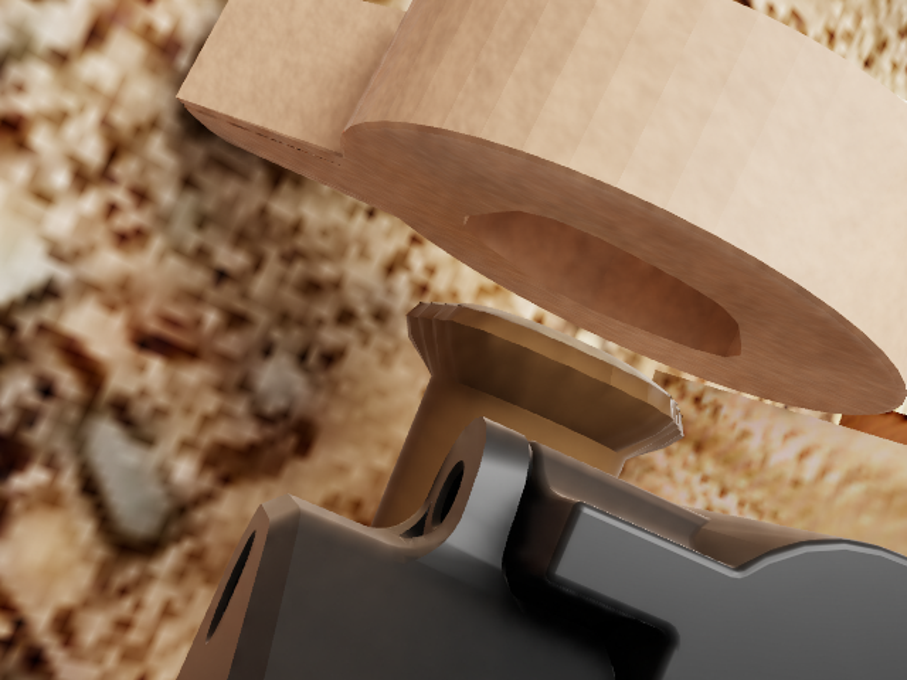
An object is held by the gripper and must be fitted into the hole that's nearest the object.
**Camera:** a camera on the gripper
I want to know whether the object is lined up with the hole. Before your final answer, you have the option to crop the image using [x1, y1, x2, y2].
[300, 0, 850, 550]
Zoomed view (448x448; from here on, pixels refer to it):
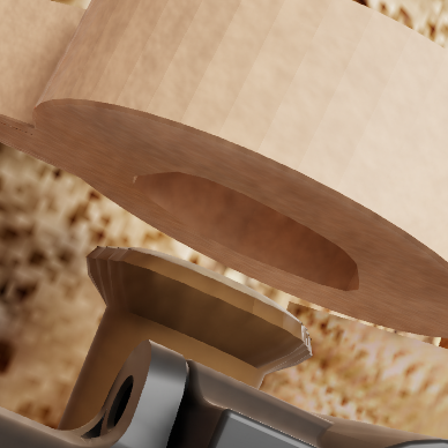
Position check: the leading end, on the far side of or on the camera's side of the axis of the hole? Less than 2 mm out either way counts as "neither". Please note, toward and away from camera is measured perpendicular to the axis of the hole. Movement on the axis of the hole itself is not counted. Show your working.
Leading end at x=212, y=276, hole at x=248, y=231
Gap along the axis ≈ 13.6 mm
Pushed straight in, it lands at x=240, y=219
Its miss has a component of 7.2 px towards the camera
Scale that way ≈ 1.01 px/mm
Offset = 7.2 / 1.01 = 7.1 mm
Final answer: Camera's side
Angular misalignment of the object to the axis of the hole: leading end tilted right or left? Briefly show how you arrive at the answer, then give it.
Leading end at x=212, y=276
10 mm back along its center line: x=194, y=319
If it were straight, that would be at x=191, y=318
The difference has a component of 2.4 px right
At about 4.77 px/mm, that's 2.4 / 4.77 = 0.5 mm
Its tail end leans asin(0.5 / 10) = 3° that way, so its leading end points left
Final answer: Left
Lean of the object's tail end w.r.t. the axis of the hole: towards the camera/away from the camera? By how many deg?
Away, 1°
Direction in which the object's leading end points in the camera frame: [0.40, -0.91, 0.10]
